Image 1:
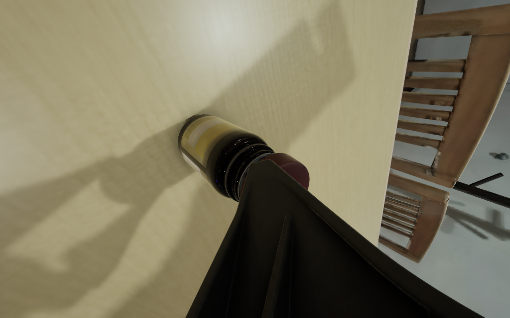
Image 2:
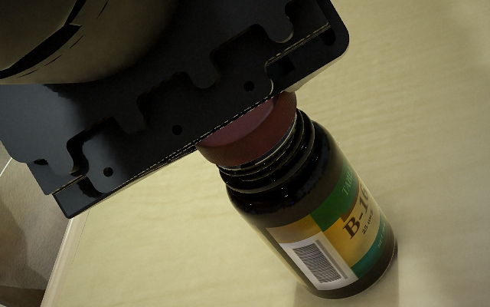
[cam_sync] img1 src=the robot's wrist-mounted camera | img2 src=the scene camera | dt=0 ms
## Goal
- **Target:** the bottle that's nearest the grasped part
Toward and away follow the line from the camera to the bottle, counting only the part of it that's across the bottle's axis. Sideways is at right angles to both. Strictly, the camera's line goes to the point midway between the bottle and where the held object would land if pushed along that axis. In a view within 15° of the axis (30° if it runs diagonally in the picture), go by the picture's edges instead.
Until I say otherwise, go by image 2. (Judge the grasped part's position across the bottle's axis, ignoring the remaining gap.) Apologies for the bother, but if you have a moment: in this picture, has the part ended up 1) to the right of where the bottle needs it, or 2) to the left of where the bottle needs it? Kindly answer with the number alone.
1
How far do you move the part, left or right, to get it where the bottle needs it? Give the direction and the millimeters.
0.6 mm left
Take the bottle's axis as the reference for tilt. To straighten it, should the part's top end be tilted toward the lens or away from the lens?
Away from the lens, 4.1 degrees.
